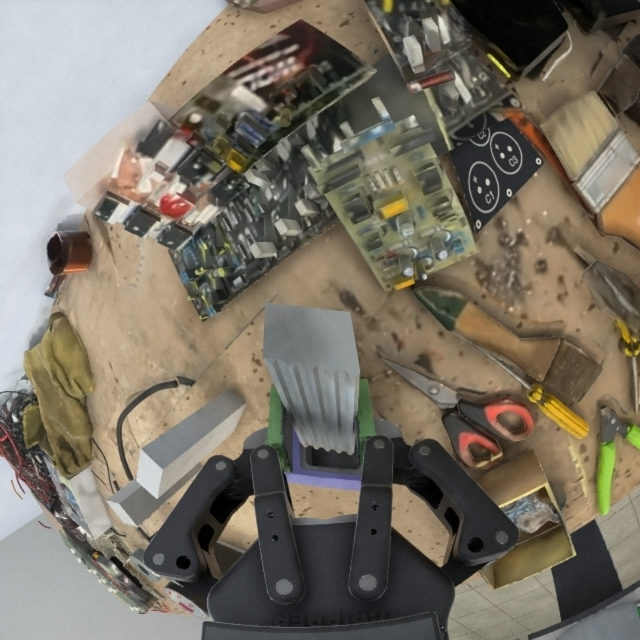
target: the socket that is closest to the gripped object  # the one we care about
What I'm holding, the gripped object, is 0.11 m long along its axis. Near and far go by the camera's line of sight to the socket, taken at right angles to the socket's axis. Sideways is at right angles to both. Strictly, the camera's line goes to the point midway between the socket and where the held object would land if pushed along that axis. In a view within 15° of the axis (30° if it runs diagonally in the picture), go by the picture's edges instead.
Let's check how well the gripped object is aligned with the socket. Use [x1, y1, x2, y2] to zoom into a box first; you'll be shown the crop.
[170, 270, 480, 580]
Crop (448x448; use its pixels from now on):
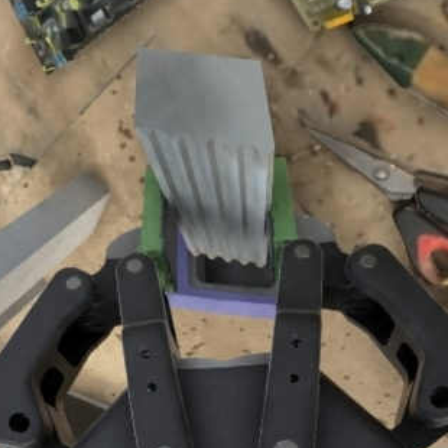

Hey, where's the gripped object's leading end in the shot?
[224, 232]

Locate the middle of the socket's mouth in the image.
[231, 257]

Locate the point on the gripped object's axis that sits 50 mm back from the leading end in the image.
[216, 189]

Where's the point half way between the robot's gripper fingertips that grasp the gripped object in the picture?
[217, 180]

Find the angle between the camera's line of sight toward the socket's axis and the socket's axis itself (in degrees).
29 deg

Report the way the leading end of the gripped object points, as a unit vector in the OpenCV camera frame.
[0.08, 0.62, 0.78]

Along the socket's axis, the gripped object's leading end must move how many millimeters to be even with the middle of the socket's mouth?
7 mm

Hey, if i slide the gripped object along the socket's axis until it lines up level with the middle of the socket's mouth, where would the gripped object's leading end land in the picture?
[228, 239]

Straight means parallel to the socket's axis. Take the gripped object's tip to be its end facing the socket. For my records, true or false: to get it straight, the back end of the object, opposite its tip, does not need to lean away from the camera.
False

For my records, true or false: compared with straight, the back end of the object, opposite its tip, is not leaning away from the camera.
True

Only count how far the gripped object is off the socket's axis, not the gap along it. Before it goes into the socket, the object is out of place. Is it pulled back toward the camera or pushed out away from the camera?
Pushed out

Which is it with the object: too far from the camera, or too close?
Too far from the camera, 9 mm.

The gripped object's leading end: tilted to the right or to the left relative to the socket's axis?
Left

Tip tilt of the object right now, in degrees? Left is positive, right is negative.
+6°
